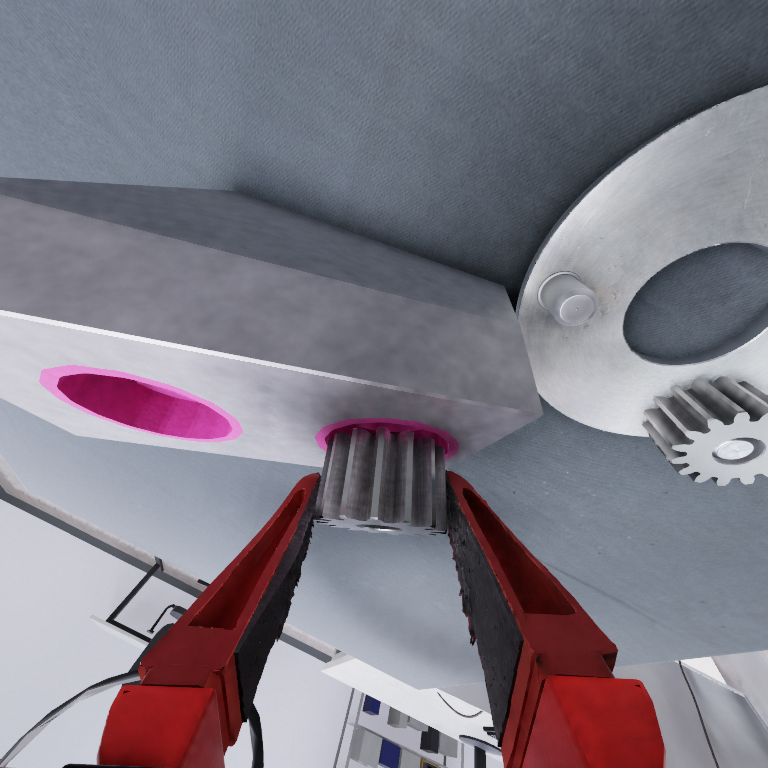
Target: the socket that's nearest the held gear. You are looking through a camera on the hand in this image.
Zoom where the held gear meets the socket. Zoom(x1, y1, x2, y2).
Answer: zoom(240, 350, 480, 590)
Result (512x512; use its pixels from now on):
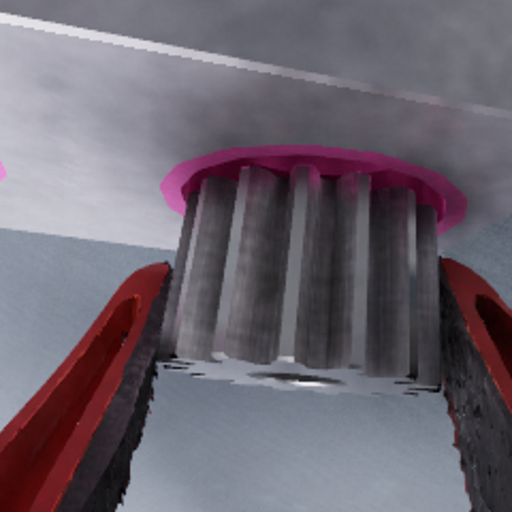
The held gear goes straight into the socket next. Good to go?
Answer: Yes. It's lined up and straight, so guide it straight in.
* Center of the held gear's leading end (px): (311, 213)
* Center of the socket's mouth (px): (312, 208)
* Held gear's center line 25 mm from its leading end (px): (298, 375)
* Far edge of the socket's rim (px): (310, 244)
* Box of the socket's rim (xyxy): [182, 155, 445, 245]
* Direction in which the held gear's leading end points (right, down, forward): [0.08, -0.84, 0.54]
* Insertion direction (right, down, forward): [0.06, -0.85, 0.53]
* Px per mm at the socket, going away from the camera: 1.9
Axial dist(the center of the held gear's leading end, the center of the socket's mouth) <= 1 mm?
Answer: Yes
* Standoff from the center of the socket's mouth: 0.1 cm
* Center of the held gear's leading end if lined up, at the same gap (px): (312, 214)
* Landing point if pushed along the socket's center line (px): (312, 208)
